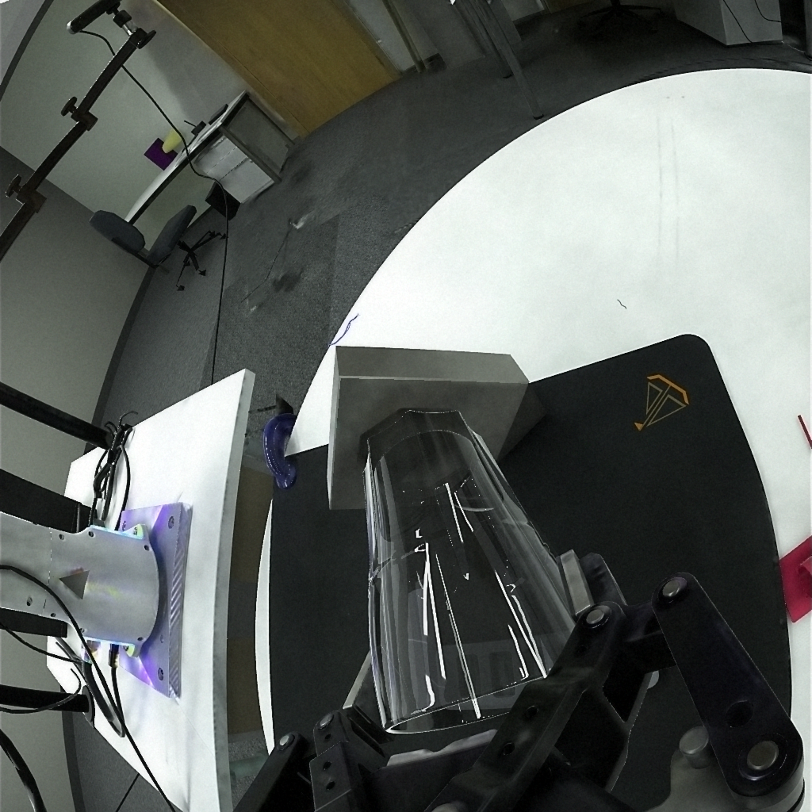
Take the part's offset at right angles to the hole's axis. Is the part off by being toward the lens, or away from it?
Toward the lens, 15.5 mm.
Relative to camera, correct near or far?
Far
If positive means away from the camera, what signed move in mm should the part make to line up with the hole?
+15.5 mm
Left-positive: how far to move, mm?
3.3 mm
